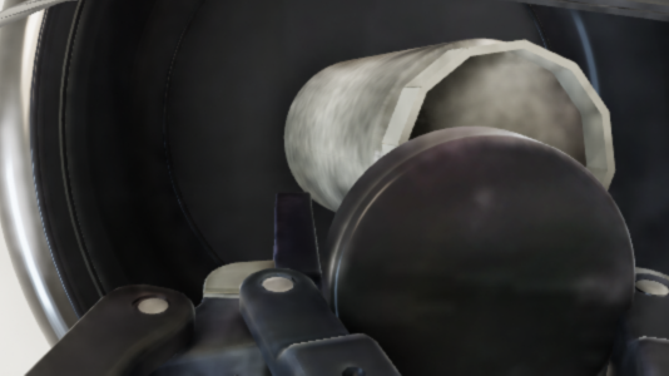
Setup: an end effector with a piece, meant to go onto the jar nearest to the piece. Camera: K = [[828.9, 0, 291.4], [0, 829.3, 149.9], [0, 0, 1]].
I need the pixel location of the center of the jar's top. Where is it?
(509, 158)

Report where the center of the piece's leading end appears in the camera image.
(464, 268)

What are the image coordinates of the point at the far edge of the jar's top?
(610, 191)

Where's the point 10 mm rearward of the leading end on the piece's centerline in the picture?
(484, 289)

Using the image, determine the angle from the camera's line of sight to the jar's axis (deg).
27.1°

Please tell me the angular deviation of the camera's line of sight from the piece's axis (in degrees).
24.0°

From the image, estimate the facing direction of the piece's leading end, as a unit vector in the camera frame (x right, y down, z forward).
[-0.09, -0.16, 0.98]

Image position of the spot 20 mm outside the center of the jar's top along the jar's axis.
(576, 168)

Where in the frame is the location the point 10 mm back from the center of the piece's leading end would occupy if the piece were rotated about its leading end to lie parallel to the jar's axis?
(493, 282)

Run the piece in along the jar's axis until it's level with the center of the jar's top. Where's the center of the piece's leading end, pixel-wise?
(448, 261)

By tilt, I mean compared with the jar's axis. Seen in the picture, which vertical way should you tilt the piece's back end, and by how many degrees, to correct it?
Up, 7.4°

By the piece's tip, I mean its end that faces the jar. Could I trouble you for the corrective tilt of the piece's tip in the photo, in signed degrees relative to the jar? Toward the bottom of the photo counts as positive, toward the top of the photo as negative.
+7.4°

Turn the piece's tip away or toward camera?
toward

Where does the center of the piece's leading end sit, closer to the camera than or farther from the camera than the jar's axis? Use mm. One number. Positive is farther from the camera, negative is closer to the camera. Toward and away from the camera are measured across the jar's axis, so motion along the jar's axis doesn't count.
-5.0

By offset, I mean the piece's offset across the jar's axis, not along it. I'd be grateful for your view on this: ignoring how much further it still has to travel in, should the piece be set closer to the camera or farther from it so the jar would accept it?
farther

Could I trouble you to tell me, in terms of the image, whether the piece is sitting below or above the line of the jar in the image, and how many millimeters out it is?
Below, 18.8 mm
